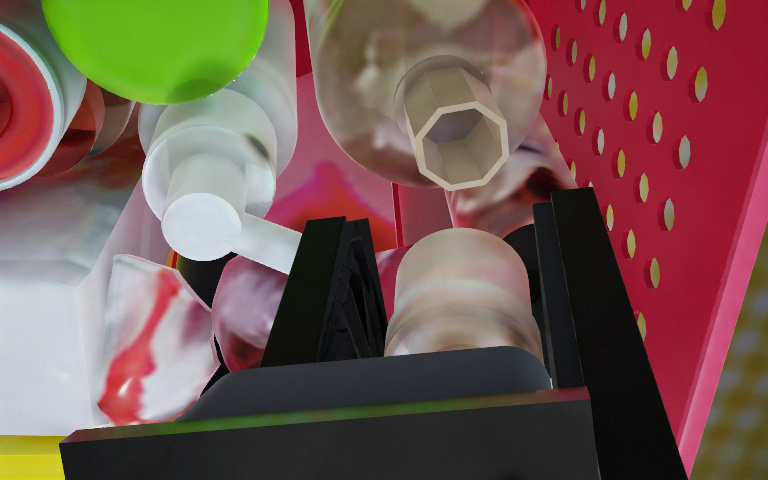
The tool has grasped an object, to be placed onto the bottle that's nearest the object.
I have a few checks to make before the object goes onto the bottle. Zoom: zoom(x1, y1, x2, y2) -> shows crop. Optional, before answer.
zoom(240, 10, 610, 380)
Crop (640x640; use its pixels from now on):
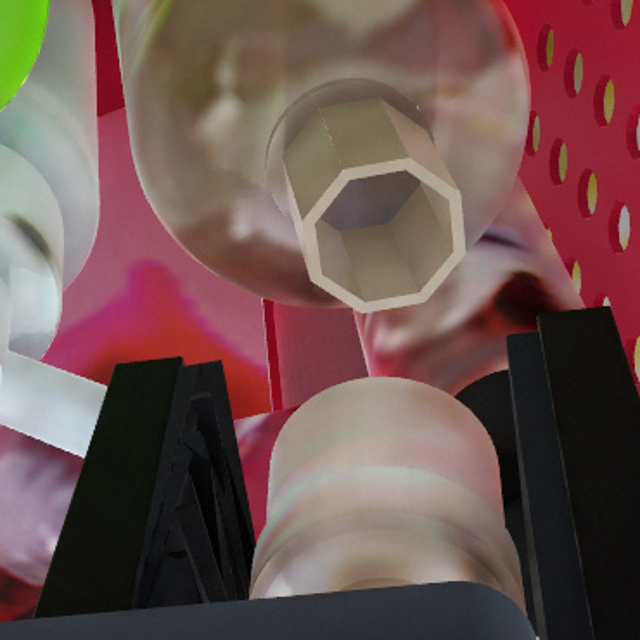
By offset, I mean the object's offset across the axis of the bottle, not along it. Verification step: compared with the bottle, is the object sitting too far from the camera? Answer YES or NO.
YES
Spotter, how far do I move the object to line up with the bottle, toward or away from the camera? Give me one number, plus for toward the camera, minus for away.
+10.1 mm
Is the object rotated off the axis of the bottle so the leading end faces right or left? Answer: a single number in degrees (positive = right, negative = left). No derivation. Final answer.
10
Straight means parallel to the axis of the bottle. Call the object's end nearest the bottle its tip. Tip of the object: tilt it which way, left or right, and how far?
10° to the left
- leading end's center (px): (383, 477)
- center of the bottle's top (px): (385, 238)
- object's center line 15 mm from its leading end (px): (380, 561)
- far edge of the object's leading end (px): (416, 567)
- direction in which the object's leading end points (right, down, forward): [0.10, -0.49, 0.86]
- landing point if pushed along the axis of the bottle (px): (339, 336)
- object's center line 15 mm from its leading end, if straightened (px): (410, 561)
